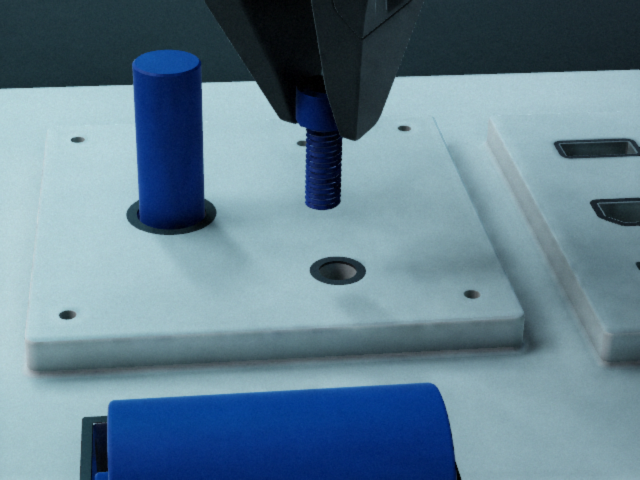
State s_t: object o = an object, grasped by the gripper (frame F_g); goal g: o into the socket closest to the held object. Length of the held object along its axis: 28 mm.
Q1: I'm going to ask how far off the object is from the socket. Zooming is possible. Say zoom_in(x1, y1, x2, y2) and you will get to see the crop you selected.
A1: zoom_in(210, 70, 500, 360)
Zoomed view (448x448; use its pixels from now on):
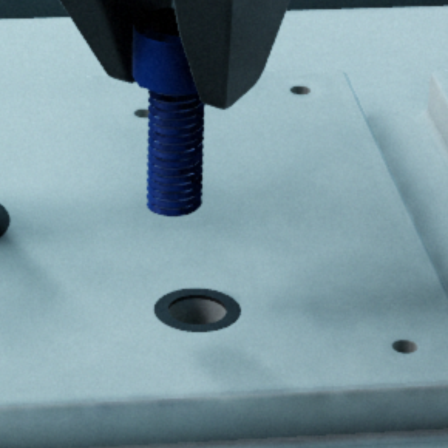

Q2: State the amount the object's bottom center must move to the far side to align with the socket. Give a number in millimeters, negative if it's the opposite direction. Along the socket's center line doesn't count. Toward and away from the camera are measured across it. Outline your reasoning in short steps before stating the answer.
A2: Bottom at (174, 203), socket at (197, 309)
Gap along the axis ≈ 18.2 mm
Pushed straight in, it lands at (171, 311)
Its miss has a component of 2.2 px to the near side
Scale that way ≈ 3.36 px/mm
Offset = 2.2 / 3.36 = 0.7 mm
So: 0.7

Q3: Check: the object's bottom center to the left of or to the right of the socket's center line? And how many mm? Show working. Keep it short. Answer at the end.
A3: Bottom at (174, 203), socket at (197, 309)
Gap along the axis ≈ 18.2 mm
Pushed straight in, it lands at (171, 311)
Its miss has a component of 25.5 px left
Scale that way ≈ 6.65 px/mm
Offset = 25.5 / 6.65 = 3.8 mm
So: Left, 3.8 mm
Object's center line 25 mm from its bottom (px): (177, 46)
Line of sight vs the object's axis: 62°
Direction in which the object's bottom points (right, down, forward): [-0.02, 0.87, 0.49]
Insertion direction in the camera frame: [-0.02, 0.87, 0.49]
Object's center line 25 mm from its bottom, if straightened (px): (177, 46)
